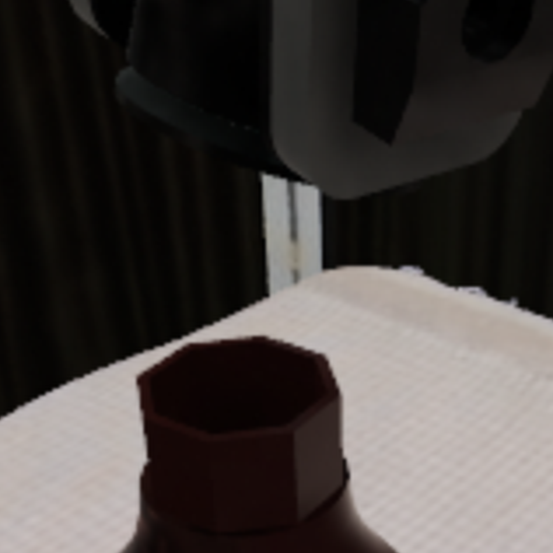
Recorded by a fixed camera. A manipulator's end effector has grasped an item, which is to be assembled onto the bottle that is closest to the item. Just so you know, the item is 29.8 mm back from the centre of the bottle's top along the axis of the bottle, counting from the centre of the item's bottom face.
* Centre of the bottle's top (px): (238, 383)
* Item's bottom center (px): (273, 131)
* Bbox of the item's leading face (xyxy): [114, 75, 424, 195]
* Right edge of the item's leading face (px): (422, 173)
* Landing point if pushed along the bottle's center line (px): (286, 407)
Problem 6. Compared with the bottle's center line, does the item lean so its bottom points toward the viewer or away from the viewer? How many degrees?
5 degrees toward
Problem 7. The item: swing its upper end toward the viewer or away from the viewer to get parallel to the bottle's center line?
Toward
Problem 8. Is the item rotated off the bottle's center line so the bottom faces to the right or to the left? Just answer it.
Left
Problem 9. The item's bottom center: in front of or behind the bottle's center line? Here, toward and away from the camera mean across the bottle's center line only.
In front
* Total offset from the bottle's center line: 7.7 mm
